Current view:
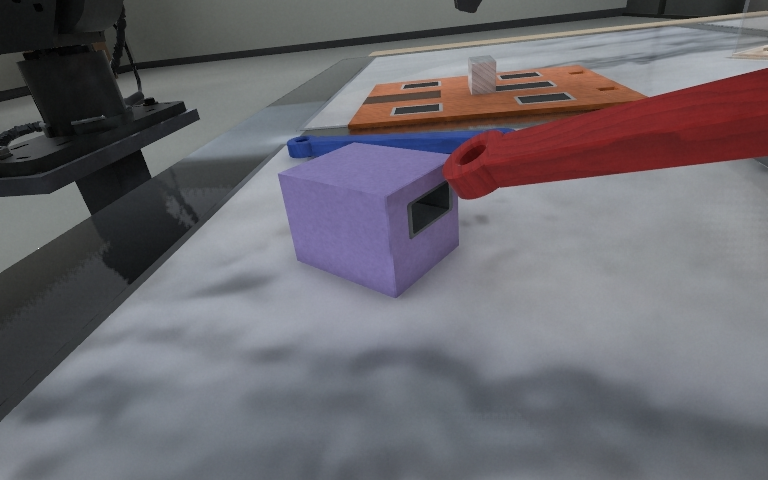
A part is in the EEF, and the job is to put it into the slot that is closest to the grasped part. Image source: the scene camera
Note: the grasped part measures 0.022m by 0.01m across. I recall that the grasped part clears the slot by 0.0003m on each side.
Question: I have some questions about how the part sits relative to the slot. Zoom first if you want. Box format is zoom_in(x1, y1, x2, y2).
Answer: zoom_in(370, 0, 680, 310)
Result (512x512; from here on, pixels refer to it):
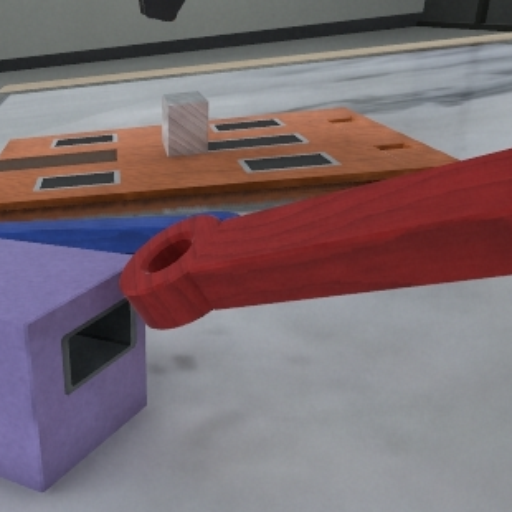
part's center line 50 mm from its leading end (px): (381, 235)
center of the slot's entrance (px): (101, 342)
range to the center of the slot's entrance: 14.7 cm
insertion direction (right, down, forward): [-0.78, -0.23, 0.59]
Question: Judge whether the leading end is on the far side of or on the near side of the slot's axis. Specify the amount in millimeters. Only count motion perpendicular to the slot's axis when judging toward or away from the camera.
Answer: far side, 3.3 mm
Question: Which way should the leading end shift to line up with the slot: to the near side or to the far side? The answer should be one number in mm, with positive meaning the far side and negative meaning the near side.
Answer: -3.3
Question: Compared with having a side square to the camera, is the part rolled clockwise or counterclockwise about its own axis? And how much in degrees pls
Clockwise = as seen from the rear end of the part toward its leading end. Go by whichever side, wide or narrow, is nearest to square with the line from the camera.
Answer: counterclockwise, 34.8°
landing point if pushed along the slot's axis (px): (123, 277)
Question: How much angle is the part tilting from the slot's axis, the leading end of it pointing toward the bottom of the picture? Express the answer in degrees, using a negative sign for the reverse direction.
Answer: +12.0
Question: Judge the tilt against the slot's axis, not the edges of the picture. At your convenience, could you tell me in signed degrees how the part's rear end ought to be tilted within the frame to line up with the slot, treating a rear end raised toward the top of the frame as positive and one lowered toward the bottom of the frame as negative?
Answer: -12.0°
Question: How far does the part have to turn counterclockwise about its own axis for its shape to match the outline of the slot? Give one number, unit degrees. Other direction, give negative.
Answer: -24.3
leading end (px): (140, 279)
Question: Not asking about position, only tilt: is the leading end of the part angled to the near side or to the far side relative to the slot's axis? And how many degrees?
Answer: far side, 19.1°
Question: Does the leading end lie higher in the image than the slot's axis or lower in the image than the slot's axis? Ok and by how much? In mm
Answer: higher, 13.8 mm
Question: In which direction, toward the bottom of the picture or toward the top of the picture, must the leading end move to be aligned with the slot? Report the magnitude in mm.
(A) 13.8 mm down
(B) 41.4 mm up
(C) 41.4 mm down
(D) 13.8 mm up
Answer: A
